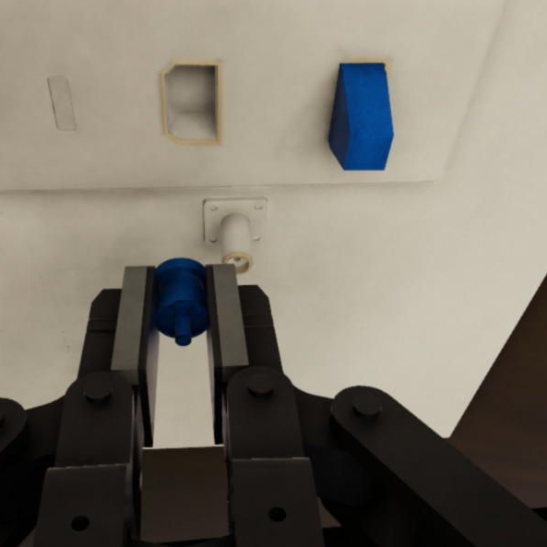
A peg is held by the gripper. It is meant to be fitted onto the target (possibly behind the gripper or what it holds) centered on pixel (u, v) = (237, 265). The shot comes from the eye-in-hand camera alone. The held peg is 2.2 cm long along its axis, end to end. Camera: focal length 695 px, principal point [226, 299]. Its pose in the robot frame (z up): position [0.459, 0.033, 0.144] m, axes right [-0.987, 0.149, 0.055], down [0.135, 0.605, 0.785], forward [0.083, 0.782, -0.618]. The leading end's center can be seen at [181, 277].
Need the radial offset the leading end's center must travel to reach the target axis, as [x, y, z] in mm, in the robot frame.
[-13.3, 9.9, 0.0]
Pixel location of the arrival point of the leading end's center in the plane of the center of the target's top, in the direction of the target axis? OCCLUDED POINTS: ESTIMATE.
[180, 247]
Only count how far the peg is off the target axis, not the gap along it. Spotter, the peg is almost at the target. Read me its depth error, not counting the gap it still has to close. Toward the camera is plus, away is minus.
+8 mm
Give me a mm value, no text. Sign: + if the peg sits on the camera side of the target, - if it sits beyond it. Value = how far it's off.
8
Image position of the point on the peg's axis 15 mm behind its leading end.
[181, 320]
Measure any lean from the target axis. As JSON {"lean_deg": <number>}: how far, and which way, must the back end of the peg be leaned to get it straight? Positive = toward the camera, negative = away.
{"lean_deg": -9.2}
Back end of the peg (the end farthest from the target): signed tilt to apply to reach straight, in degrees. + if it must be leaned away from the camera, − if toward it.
9.2°
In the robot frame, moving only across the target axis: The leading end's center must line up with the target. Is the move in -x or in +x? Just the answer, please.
-x
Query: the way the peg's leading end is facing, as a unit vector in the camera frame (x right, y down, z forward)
[-0.06, -0.68, 0.73]
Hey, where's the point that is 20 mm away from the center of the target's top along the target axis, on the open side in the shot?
[242, 326]
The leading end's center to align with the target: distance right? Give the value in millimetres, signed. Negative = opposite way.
15
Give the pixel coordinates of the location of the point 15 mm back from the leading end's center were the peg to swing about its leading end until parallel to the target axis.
[181, 327]
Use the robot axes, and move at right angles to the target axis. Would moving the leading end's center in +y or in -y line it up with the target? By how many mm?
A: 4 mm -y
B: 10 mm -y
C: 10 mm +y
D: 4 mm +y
C
